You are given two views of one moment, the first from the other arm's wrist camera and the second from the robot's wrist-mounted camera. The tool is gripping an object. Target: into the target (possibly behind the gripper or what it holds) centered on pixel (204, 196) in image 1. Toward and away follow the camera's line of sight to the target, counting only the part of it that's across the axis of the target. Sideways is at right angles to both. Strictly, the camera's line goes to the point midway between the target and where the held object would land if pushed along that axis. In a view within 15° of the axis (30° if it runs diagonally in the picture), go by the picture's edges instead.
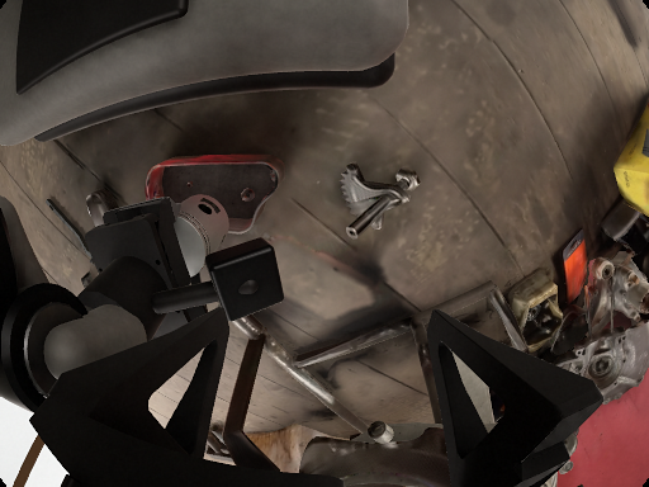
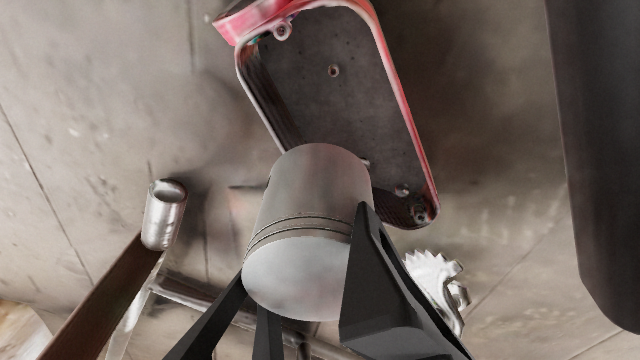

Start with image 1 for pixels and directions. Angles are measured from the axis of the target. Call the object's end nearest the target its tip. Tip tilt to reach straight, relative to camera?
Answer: 3° toward the camera.
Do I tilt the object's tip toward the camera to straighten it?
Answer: Yes.
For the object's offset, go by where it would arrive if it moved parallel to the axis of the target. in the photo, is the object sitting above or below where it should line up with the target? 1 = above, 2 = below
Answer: 2
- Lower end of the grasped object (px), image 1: (202, 222)
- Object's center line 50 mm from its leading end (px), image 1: (184, 238)
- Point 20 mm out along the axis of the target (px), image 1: (197, 202)
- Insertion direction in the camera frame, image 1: [0.01, -0.45, 0.89]
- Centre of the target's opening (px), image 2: (348, 147)
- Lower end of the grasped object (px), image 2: (319, 186)
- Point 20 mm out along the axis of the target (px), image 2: (347, 164)
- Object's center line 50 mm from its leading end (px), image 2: (315, 246)
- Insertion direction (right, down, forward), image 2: [0.10, -0.61, 0.78]
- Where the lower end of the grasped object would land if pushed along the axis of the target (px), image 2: (323, 165)
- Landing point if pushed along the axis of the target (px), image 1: (210, 214)
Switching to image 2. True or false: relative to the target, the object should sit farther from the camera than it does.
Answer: False
